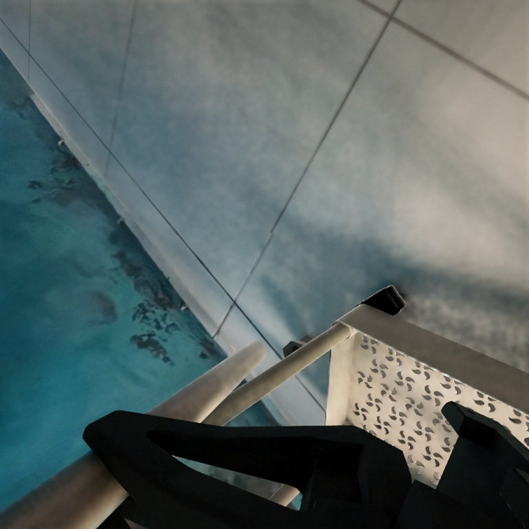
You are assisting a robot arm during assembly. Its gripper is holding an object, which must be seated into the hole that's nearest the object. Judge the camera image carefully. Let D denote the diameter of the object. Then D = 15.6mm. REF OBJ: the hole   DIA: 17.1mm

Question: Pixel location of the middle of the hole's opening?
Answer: (293, 352)

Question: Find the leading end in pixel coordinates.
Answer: (256, 351)

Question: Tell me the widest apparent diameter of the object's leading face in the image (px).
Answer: 21 px

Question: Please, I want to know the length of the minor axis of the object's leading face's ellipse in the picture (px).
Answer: 20 px

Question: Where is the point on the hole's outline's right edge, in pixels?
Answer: (300, 352)

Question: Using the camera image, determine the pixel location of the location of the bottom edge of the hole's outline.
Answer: (293, 360)

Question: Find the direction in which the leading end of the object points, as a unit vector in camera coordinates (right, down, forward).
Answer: [0.20, 0.05, 0.98]

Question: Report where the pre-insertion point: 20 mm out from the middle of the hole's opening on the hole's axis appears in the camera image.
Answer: (289, 353)

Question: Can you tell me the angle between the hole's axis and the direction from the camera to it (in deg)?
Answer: 13 degrees

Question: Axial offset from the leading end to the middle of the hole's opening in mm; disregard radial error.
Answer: Can't tell exactly from nearly end-on: roughly 132 to 177 mm. A side view would help.

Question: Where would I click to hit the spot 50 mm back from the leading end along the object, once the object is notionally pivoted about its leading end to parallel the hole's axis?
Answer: (230, 354)

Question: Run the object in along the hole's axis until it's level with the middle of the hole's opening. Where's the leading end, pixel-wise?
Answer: (300, 346)

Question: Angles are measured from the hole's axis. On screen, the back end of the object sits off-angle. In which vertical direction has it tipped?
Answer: Down

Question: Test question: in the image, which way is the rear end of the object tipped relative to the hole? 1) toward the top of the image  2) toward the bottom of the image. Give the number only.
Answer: 2

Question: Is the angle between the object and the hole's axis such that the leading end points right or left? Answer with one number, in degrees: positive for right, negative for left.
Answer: -6

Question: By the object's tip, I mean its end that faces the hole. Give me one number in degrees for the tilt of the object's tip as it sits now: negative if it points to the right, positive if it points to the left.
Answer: +6°

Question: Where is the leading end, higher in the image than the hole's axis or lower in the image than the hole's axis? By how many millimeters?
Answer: higher, 7.4 mm

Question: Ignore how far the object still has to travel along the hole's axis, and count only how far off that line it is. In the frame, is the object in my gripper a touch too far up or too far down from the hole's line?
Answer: up
